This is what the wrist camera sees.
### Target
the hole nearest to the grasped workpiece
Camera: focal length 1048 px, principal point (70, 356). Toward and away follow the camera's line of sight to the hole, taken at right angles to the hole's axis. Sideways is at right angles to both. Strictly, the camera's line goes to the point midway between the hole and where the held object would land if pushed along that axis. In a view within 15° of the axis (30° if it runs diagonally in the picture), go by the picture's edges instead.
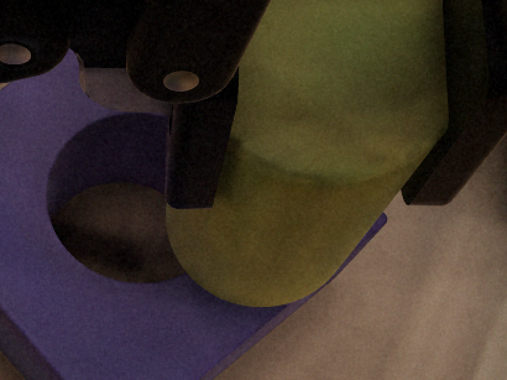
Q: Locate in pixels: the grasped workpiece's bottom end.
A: (259, 216)
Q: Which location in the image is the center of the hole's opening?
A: (139, 195)
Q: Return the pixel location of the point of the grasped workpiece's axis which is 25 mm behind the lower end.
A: (277, 175)
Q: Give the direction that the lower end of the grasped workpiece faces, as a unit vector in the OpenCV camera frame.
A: [0.05, 0.17, 0.98]
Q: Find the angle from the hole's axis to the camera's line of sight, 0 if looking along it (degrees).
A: 24°
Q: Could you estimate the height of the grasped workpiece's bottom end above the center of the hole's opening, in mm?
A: 5.0 mm
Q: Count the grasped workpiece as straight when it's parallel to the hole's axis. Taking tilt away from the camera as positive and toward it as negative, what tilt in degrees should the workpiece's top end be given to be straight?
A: +7°
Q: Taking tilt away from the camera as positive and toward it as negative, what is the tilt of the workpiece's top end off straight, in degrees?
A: -7°
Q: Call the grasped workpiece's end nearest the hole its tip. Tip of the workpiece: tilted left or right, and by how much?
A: Right by 3°
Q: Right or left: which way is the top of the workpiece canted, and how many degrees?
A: Left, 3 degrees
